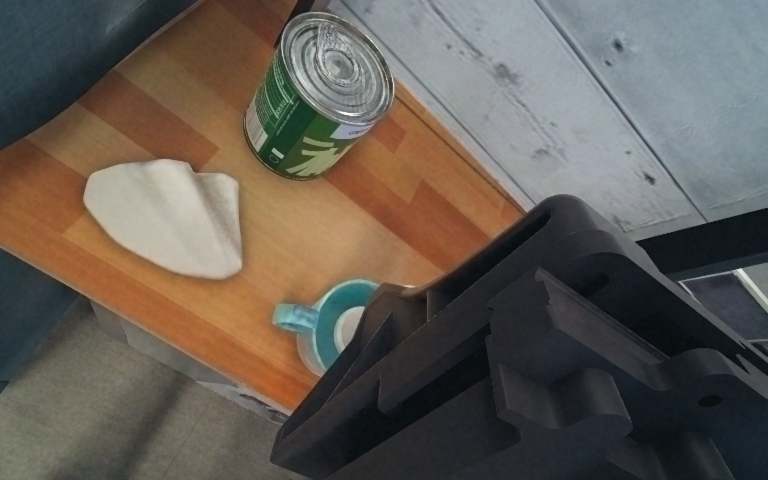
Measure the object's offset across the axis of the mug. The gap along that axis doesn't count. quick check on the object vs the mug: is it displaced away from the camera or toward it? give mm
toward the camera, 5.0 mm
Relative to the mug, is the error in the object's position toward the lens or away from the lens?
Toward the lens
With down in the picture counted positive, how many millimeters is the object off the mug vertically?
1.1 mm
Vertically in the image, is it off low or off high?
Low
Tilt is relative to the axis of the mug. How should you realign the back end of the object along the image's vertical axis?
Tilt it down
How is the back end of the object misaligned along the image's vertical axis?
Tilted up
